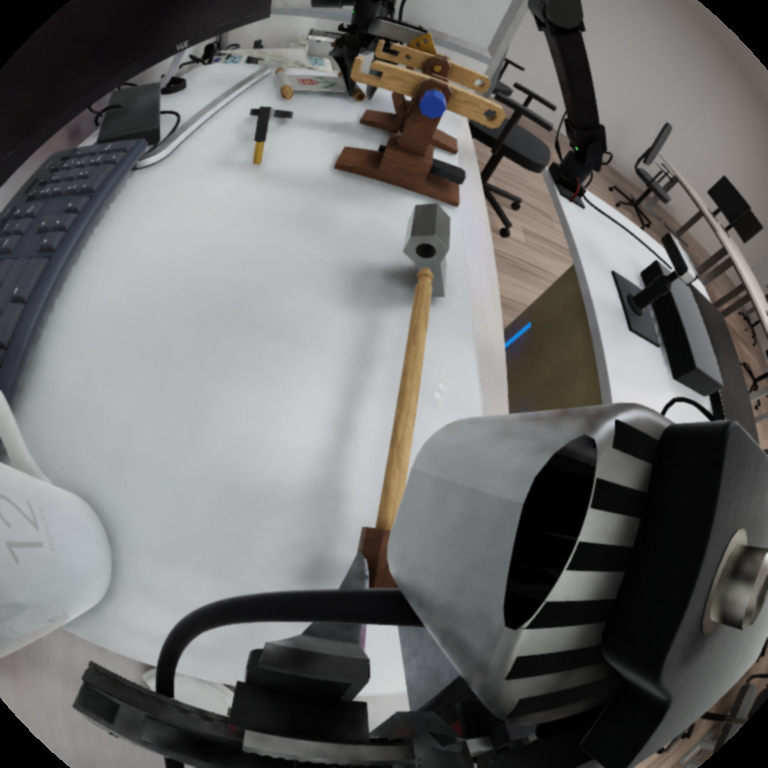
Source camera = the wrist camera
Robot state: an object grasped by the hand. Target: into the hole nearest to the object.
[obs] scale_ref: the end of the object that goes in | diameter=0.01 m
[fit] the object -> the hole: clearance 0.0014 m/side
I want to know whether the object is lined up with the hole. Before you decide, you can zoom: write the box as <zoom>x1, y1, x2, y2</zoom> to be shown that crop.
<zoom>370, 220, 470, 320</zoom>
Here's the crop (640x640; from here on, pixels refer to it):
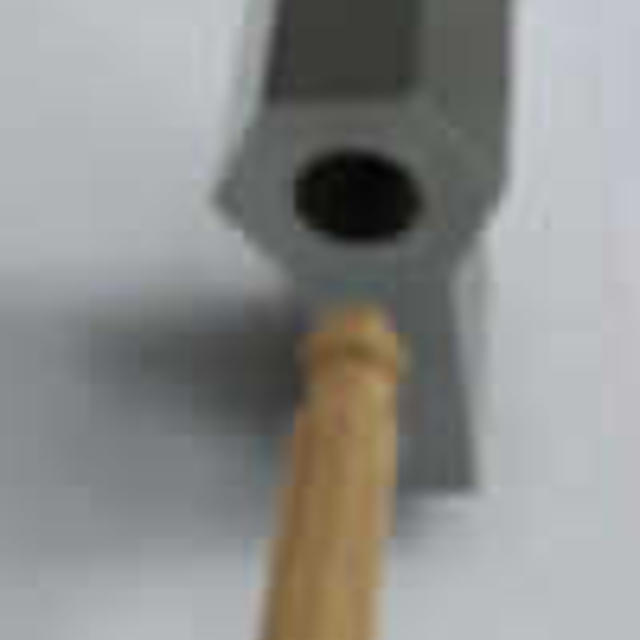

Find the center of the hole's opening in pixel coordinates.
(356, 198)

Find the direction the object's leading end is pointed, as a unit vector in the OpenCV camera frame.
[0.17, -0.88, 0.44]

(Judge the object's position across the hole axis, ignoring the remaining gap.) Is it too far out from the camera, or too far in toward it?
Too far out from the camera, 8.3 mm.

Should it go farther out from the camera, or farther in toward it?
Farther in toward the camera, 8.3 mm.

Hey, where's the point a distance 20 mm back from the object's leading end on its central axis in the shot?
(339, 472)

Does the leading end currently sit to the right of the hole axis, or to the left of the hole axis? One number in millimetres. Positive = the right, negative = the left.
1.5

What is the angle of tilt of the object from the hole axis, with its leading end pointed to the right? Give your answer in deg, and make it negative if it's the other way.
1

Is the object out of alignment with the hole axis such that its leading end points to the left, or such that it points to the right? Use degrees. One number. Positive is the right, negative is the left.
1

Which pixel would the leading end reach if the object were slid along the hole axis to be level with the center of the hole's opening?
(365, 260)

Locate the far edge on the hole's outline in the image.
(352, 245)

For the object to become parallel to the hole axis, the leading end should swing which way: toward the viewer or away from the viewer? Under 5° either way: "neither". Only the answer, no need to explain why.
neither

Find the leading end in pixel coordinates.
(358, 324)
